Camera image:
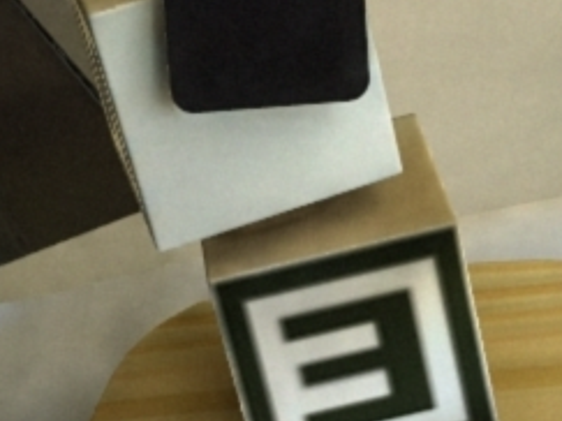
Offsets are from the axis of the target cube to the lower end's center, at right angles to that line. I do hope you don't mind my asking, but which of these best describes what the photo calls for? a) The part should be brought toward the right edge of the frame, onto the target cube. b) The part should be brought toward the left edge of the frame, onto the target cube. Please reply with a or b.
a
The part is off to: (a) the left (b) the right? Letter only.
a
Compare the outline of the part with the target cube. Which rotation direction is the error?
Counterclockwise
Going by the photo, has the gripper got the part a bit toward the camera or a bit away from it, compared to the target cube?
A bit away from the camera, 3.8 mm.
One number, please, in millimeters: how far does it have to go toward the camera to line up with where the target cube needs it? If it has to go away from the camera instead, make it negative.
+3.8 mm
